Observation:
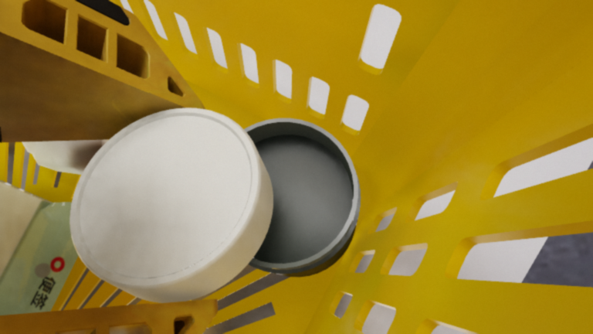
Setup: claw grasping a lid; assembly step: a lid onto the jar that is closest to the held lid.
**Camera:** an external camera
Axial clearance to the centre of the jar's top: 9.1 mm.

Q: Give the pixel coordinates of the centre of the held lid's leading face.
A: (184, 210)
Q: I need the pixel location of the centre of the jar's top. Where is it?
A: (281, 189)
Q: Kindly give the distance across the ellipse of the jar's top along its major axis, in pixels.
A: 155
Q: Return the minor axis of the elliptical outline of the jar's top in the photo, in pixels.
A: 148
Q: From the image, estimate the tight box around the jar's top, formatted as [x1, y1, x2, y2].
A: [206, 118, 358, 267]
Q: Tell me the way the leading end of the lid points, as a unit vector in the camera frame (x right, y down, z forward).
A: [0.17, 0.49, 0.85]
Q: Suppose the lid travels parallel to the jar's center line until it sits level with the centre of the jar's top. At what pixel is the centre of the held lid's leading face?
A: (193, 215)
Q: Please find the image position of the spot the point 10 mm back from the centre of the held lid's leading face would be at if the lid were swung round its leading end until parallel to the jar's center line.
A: (172, 204)
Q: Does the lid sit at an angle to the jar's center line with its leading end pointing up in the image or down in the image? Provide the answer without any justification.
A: down
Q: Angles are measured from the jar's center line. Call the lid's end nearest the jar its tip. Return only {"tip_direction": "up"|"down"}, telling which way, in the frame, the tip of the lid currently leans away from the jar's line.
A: {"tip_direction": "down"}
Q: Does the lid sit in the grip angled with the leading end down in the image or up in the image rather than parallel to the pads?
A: down
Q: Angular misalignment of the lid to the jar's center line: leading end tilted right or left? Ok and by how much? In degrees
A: 5° right
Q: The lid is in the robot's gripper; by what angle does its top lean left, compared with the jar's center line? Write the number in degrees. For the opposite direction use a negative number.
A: 5
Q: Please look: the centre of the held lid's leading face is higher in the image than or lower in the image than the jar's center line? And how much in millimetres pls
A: 8 mm lower
